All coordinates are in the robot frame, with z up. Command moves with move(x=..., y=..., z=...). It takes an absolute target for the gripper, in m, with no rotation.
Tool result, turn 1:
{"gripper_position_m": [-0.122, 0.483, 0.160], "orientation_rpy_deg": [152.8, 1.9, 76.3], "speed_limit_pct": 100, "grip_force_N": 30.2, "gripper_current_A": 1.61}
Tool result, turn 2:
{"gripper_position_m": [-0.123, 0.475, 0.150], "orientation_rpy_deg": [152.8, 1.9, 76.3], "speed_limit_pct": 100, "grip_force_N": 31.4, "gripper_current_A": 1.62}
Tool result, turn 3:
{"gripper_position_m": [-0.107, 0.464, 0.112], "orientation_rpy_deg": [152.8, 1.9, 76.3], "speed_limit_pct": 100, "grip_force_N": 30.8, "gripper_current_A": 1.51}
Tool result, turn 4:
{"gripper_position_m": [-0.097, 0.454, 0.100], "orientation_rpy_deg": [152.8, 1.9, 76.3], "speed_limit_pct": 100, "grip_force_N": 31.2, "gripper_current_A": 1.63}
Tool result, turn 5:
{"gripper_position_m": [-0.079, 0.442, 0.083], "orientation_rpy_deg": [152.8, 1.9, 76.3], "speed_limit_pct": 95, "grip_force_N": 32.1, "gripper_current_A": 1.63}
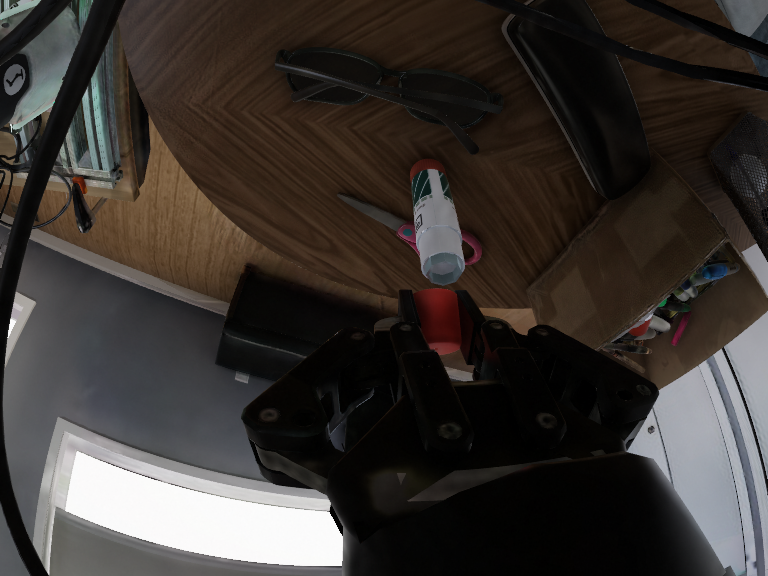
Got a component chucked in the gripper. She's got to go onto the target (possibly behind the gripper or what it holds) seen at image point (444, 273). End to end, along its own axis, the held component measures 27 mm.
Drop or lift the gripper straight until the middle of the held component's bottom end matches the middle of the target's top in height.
move(x=-0.079, y=0.442, z=0.072)
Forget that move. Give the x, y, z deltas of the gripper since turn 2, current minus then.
[0.044, -0.033, -0.067]
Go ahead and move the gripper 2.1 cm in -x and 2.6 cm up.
move(x=-0.100, y=0.442, z=0.109)
